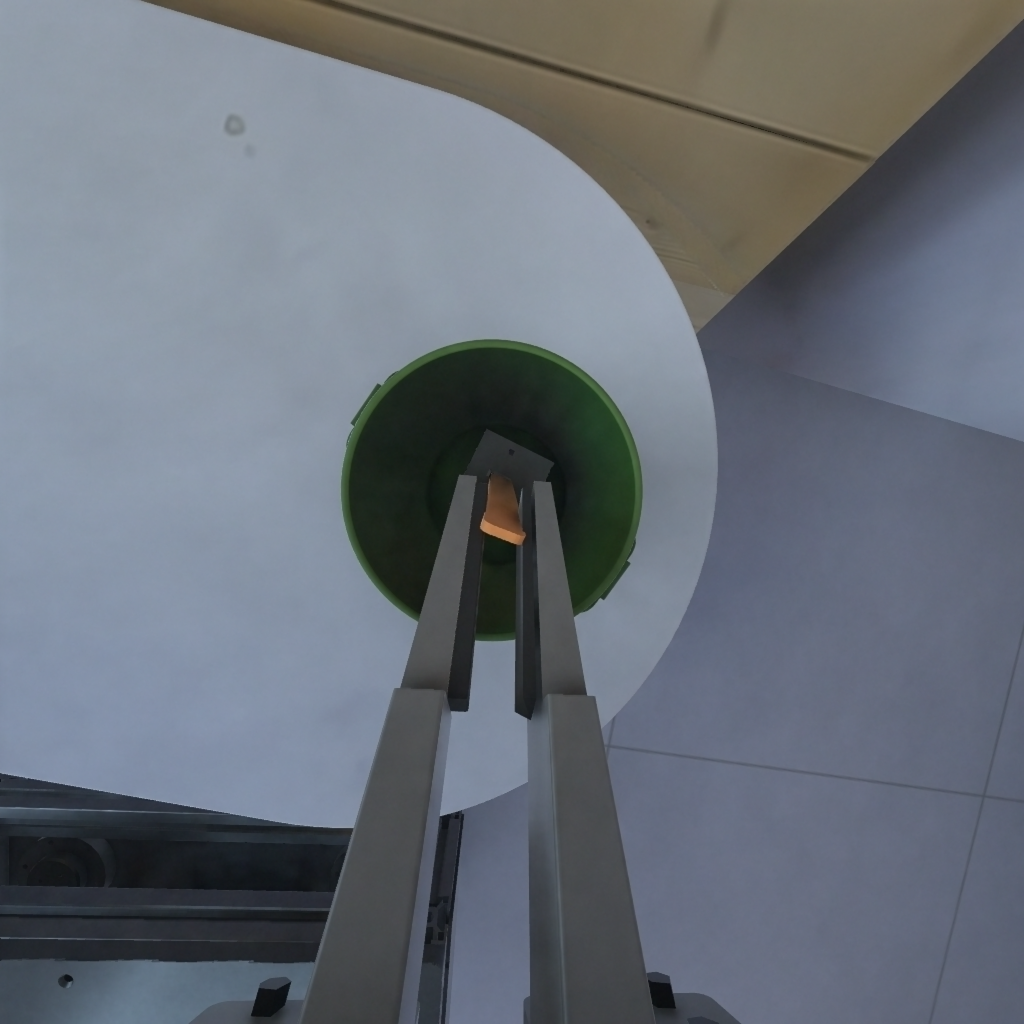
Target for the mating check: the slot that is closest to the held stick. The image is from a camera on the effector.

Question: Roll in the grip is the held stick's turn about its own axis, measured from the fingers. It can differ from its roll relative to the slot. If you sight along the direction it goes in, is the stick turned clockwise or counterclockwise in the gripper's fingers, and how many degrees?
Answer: Clockwise, 18 degrees
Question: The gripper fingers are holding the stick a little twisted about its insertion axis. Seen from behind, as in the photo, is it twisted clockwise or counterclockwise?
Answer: Clockwise
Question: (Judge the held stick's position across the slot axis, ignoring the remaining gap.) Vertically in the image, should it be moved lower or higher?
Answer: Higher
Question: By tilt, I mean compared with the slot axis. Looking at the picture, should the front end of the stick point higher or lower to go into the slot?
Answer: lower
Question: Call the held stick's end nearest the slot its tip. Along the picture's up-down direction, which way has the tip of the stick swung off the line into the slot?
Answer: Upward
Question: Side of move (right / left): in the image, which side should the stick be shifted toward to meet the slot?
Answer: Left
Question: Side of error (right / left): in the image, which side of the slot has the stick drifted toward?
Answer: Right
